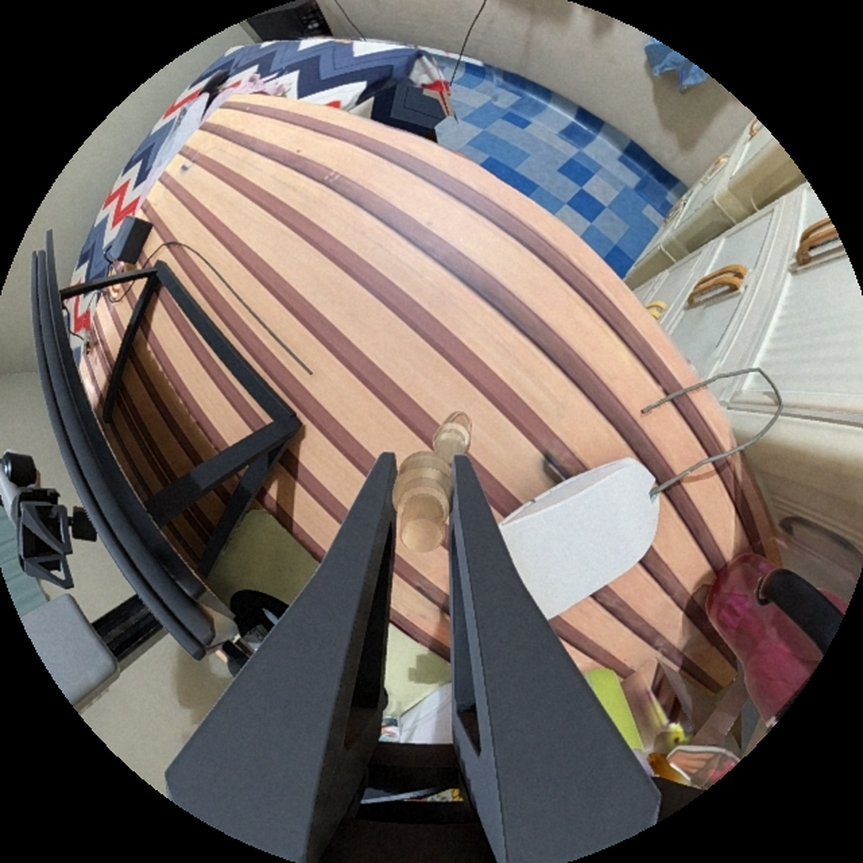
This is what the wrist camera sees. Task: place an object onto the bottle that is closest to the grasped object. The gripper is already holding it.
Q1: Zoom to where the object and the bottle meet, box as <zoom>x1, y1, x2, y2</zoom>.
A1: <zoom>360, 420, 530, 590</zoom>
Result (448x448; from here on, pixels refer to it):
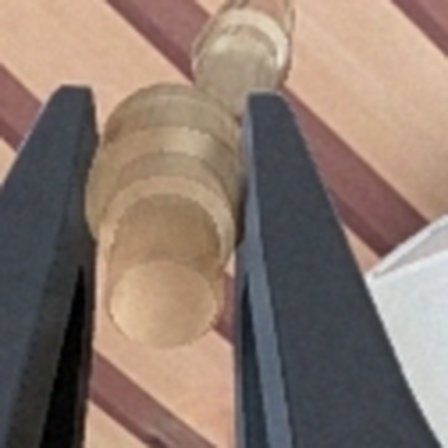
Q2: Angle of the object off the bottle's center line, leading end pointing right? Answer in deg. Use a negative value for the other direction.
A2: -8.0
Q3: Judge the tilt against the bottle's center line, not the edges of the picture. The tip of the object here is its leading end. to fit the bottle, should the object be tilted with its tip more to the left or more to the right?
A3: right
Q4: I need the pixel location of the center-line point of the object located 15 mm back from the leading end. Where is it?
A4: (167,215)
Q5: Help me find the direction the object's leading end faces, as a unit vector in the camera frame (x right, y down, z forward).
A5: [0.00, -0.21, 0.98]
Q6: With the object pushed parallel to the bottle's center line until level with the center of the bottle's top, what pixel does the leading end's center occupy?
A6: (203,94)
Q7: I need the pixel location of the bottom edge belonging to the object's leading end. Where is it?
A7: (171,215)
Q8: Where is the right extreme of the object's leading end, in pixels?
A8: (243,149)
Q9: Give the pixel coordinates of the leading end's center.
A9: (171,150)
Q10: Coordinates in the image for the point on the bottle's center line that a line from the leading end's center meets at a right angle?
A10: (212,126)
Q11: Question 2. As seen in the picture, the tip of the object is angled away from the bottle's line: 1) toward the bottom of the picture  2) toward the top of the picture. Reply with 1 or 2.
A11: 2
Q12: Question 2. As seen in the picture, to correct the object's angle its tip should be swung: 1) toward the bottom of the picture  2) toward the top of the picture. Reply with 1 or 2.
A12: 1
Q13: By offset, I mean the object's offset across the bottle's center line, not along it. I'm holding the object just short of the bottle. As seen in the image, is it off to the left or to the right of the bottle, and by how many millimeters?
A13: To the left, 4.0 mm
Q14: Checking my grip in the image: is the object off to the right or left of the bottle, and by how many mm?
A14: Left, 4.0 mm
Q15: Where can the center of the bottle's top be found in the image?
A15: (235,75)
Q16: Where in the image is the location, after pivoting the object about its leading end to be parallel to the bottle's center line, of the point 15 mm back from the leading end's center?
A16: (141,203)
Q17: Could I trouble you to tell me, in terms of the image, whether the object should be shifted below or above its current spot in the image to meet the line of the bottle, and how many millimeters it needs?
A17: Above, 2.6 mm
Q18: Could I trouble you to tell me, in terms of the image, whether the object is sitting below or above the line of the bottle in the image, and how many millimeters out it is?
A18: Below, 2.6 mm
